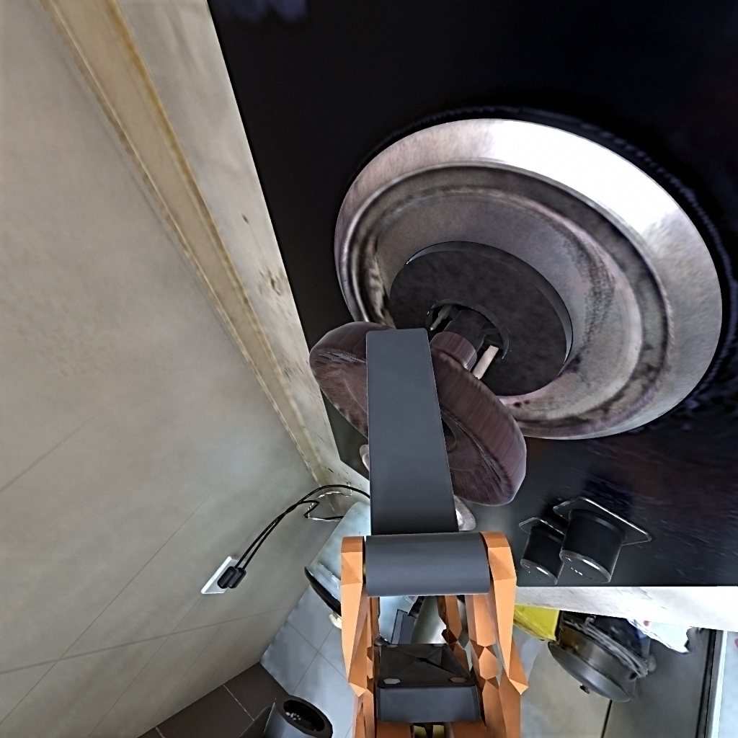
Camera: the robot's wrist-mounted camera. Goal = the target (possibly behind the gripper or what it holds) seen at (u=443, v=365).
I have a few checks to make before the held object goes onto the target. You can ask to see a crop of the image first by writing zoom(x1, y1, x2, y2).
zoom(300, 310, 590, 600)
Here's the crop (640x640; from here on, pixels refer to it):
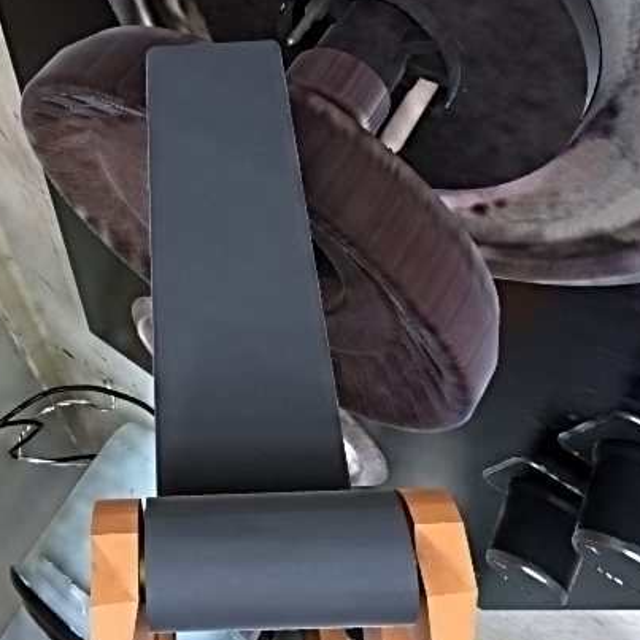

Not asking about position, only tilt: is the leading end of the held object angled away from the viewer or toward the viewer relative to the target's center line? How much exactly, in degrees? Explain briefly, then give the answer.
Leading end at [258, 206]
10 mm back along its center line: [235, 237]
If it were straight, that would be at [237, 237]
The difference has a component of 1.2 px away from the viewer
At about 1.67 px/mm, that's 1.2 / 1.67 = 0.7 mm
Its rear end leans asin(0.7 / 10) = 4° that way, so its leading end points toward the viewer
Answer: 4 degrees toward

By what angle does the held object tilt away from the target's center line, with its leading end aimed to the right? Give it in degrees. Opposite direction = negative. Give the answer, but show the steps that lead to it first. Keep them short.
Leading end at [258, 206]
10 mm back along its center line: [235, 237]
If it were straight, that would be at [237, 237]
The difference has a component of 1.0 px to the left
At about 4.25 px/mm, that's 1.0 / 4.25 = 0.2 mm
Its rear end leans asin(0.2 / 10) = 1° that way, so its leading end points to the right
Answer: 1
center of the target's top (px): [317, 121]
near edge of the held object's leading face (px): [330, 101]
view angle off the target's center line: 56 degrees
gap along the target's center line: 30.1 mm
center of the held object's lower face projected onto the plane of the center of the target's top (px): [317, 121]
